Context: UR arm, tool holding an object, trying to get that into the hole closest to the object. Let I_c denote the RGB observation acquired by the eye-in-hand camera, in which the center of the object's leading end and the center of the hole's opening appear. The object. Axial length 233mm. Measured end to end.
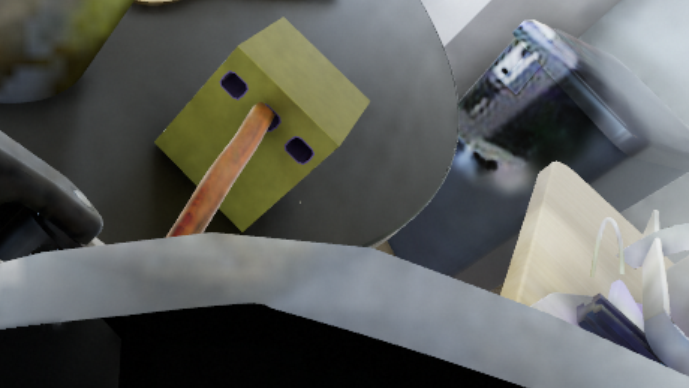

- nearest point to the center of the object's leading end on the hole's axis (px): [265, 118]
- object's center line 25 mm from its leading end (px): [247, 136]
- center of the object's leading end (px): [263, 111]
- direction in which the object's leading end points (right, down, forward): [0.32, -0.36, 0.88]
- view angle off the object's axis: 27 degrees
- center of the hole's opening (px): [266, 117]
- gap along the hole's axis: 0.9 mm
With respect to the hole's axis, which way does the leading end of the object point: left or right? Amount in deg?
7 degrees left
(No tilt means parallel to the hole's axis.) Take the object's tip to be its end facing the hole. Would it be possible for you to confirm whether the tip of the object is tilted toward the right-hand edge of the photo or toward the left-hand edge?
It is tilted toward the left-hand edge.
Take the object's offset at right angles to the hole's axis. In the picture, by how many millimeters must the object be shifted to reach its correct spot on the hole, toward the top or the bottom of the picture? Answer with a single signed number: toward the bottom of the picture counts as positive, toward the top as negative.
+3.0 mm
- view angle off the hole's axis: 29 degrees
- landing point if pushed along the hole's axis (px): [264, 110]
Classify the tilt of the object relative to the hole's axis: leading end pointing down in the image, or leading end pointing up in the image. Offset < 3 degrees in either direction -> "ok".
ok
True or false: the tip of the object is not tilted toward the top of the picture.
False
